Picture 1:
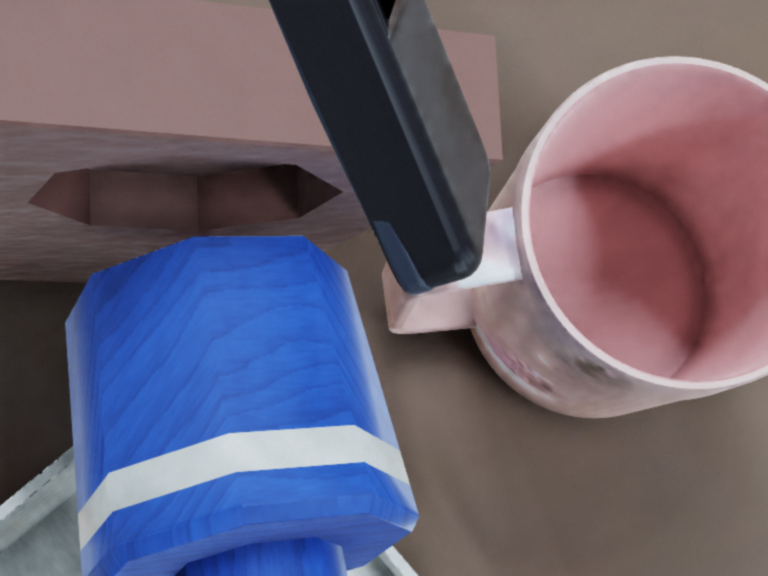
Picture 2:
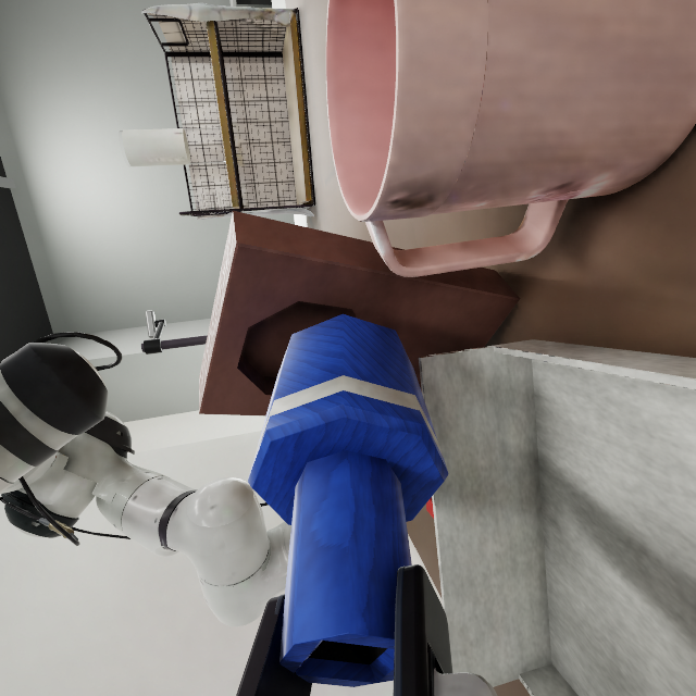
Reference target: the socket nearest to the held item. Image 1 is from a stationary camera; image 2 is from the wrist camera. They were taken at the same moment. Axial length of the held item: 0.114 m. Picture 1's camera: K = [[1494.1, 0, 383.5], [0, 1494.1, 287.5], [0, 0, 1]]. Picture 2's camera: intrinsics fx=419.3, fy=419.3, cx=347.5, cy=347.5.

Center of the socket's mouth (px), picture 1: (186, 197)
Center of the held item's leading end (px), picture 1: (207, 295)
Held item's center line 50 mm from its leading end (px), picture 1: (245, 508)
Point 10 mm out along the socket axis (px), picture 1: (187, 242)
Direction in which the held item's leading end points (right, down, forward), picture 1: [-0.21, -0.90, 0.38]
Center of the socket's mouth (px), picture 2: (306, 354)
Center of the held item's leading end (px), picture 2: (345, 371)
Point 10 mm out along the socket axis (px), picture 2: (309, 369)
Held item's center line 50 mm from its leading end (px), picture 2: (347, 457)
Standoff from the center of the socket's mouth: 18.9 mm
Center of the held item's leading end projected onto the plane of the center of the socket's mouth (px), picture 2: (336, 344)
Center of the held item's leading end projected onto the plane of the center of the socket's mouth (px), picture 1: (205, 213)

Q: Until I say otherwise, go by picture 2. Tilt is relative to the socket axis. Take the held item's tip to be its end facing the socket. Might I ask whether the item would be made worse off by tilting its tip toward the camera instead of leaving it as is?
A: No

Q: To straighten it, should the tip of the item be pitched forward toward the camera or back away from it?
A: The tip should be pitched forward toward the camera.

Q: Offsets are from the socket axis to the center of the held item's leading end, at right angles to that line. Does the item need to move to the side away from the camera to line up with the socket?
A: Yes

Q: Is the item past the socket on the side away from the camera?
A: No

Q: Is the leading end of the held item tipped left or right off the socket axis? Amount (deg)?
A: Right, 11.4 degrees

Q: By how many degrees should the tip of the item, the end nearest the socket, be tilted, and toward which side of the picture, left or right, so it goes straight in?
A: 11.4° to the left
